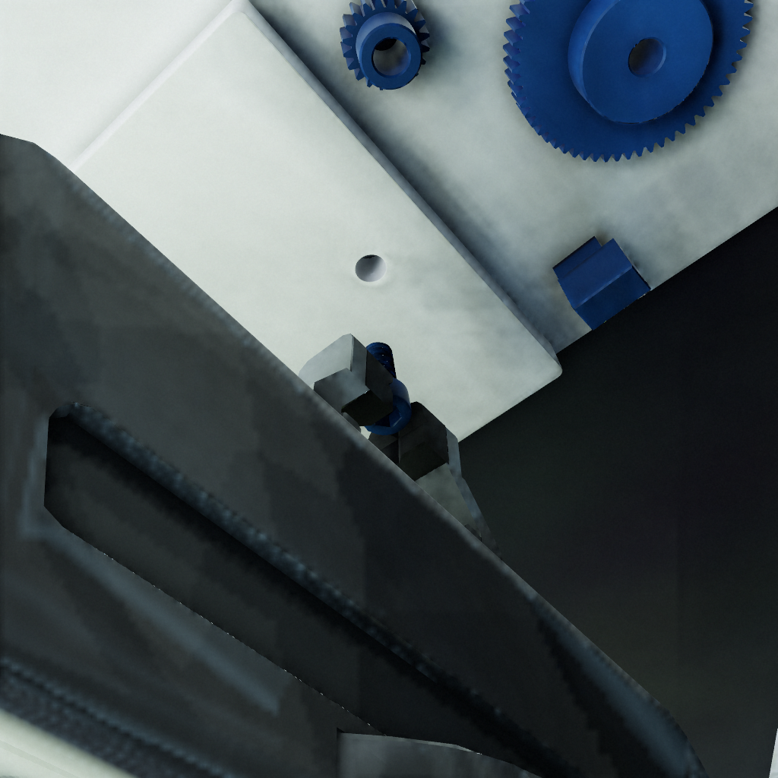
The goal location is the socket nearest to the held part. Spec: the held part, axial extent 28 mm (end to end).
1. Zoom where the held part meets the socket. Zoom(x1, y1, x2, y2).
zoom(250, 200, 420, 370)
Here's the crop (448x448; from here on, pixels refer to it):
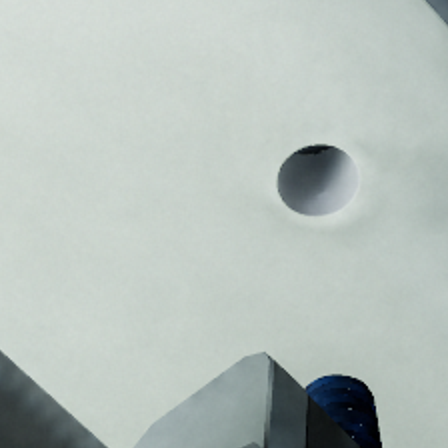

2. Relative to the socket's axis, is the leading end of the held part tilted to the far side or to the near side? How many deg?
Far side, 5°

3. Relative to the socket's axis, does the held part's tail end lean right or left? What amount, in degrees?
Left, 1°

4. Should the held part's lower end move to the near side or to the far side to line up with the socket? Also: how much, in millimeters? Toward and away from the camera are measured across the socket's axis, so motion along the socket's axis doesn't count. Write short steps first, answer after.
Leading end at [335, 404], socket at [318, 181]
Gap along the axis ≈ 30.0 mm
Pushed straight in, it lands at [308, 247]
Its miss has a component of 63.5 px to the far side
Scale that way ≈ 7.63 px/mm
Offset = 63.5 / 7.63 = 8.3 mm
Answer: Near side, 8.3 mm

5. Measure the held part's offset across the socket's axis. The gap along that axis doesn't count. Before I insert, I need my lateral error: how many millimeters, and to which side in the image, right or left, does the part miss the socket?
2.3 mm, left
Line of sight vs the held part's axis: 32°
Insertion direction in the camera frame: [-0.11, -0.63, 0.77]
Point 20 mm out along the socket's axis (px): [336, 280]
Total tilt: 5°
